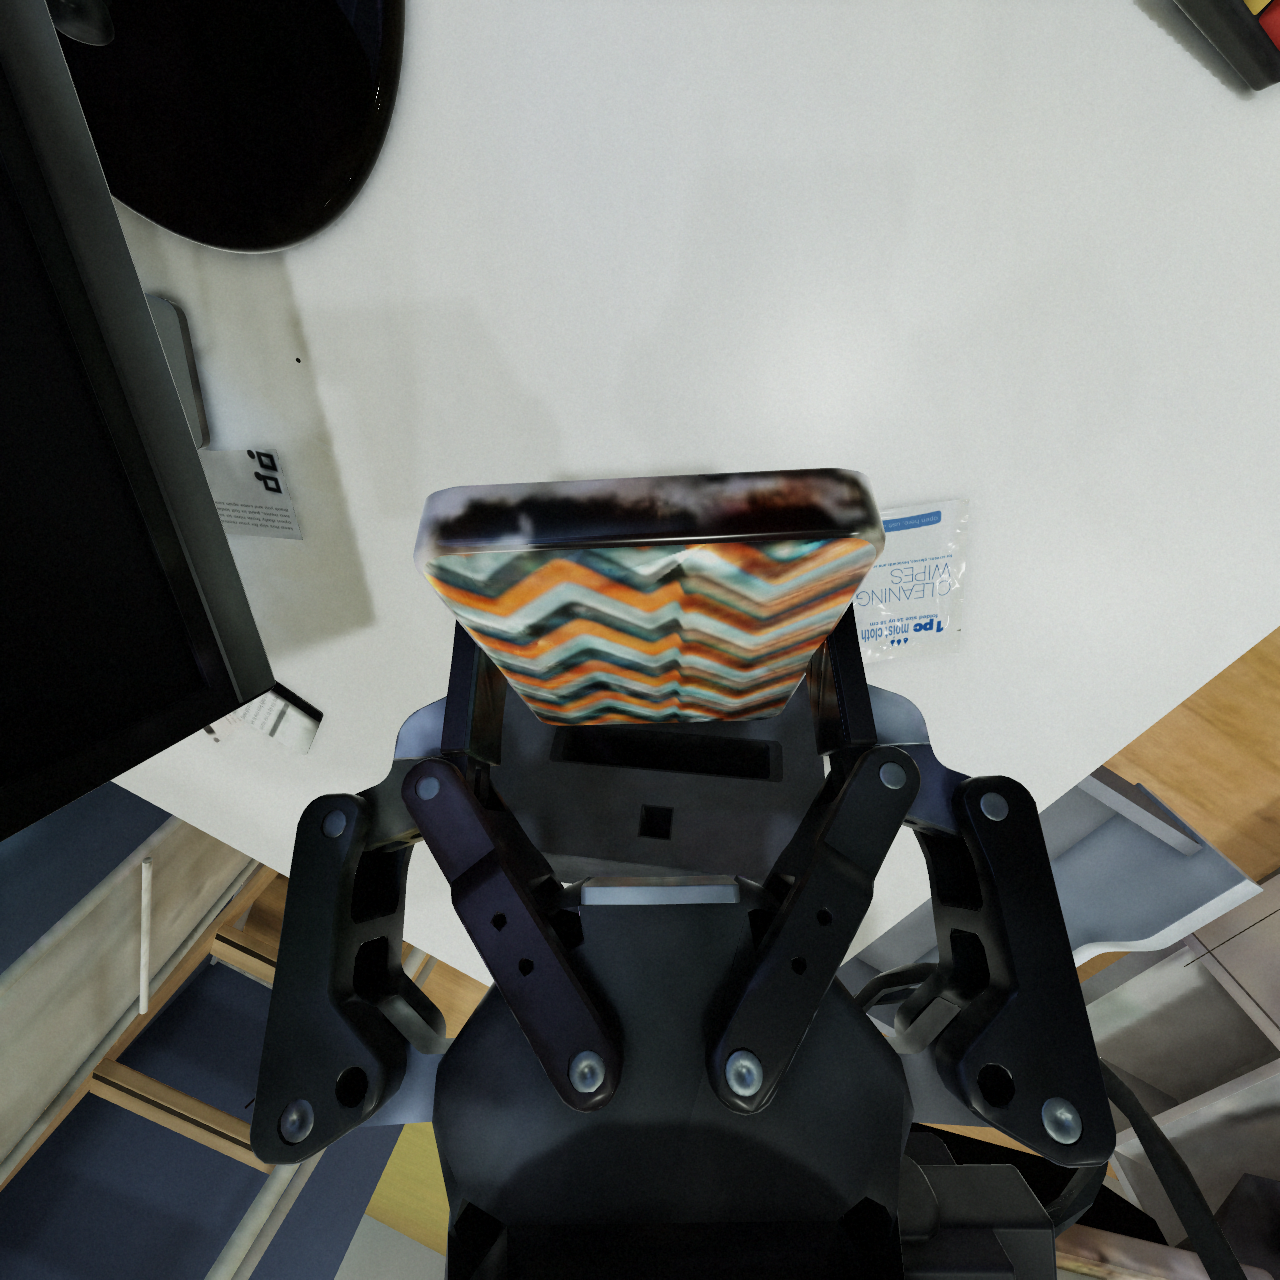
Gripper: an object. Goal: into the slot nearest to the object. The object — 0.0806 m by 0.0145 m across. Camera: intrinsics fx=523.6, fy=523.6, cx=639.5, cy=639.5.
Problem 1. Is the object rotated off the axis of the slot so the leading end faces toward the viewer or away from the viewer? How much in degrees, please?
12 deg away
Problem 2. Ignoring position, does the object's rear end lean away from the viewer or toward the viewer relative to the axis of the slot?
Toward
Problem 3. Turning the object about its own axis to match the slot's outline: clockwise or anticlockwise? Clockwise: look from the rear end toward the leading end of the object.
Clockwise
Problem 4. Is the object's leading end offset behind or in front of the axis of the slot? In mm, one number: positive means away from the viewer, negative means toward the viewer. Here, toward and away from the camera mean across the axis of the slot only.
2
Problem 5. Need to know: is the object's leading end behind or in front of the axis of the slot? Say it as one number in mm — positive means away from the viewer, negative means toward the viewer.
2
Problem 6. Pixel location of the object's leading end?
(658, 703)
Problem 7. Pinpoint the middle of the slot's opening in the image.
(664, 751)
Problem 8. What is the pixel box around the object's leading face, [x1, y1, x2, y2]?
[550, 680, 770, 727]
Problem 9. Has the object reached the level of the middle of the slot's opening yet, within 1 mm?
No
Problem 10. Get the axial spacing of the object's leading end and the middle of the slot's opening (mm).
33
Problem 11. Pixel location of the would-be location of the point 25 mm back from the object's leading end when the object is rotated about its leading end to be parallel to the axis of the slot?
(654, 662)
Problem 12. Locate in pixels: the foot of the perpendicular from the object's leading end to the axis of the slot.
(659, 709)
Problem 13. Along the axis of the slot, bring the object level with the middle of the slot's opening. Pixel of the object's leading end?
(663, 745)
